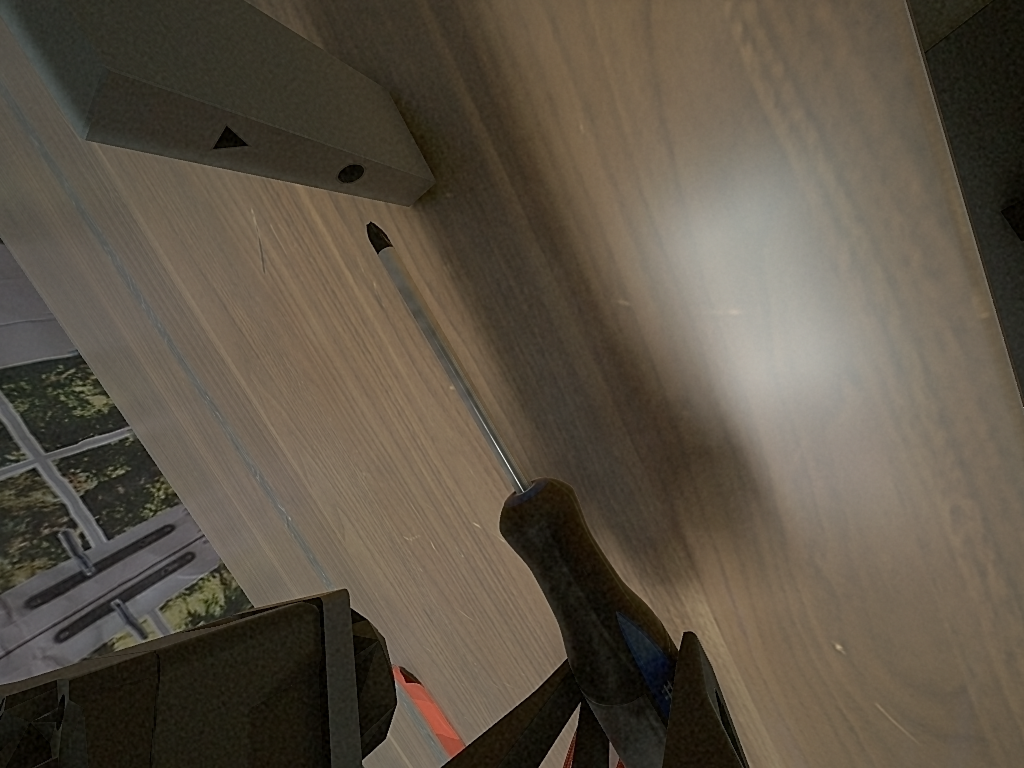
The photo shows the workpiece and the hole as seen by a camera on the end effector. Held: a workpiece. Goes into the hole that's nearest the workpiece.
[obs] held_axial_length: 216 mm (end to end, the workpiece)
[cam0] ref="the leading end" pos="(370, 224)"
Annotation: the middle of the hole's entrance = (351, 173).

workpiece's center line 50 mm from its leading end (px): (445, 353)
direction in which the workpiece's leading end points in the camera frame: [-0.50, -0.86, 0.01]

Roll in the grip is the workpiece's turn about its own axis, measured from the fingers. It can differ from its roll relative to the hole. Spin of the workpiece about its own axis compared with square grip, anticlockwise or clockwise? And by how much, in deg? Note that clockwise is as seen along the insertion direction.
clockwise, 13 degrees
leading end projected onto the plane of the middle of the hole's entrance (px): (338, 168)
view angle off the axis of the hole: 60 degrees
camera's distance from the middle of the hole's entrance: 15.1 cm

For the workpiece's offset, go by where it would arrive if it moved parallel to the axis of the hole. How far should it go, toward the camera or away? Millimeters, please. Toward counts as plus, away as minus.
-5.6 mm

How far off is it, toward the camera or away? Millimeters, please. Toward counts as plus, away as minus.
+5.6 mm

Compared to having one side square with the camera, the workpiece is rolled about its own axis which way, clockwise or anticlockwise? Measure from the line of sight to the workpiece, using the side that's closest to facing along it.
anticlockwise

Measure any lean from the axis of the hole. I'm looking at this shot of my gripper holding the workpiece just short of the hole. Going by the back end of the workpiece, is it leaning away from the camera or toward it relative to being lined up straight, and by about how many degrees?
Toward the camera, 8°

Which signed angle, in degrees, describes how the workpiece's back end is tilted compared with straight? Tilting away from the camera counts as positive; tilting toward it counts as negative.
-8°
